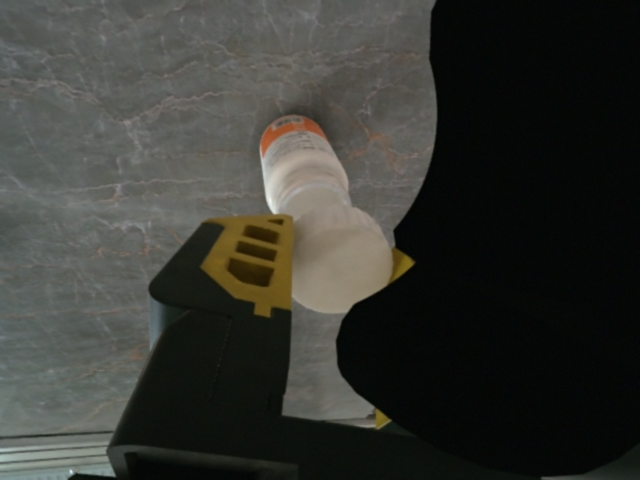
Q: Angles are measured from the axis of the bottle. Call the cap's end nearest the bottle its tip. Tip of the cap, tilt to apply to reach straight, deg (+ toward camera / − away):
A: 10.4°
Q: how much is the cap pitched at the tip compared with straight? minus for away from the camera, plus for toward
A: -10.4°
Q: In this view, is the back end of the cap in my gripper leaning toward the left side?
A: Yes
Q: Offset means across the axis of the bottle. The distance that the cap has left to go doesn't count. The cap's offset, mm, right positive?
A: 2.7 mm
